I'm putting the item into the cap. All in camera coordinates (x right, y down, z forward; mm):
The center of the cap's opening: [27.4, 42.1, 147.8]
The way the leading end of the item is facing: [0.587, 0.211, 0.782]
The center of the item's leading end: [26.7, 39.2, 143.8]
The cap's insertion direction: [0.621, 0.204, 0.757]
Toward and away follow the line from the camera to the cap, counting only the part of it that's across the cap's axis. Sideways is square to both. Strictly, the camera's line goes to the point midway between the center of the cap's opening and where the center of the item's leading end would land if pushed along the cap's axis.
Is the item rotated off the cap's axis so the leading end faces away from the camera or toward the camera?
away

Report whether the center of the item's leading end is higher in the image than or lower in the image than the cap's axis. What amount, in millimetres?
higher, 1.7 mm

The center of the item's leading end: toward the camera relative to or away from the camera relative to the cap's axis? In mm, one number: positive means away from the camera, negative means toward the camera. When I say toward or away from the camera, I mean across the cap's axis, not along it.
-2.3
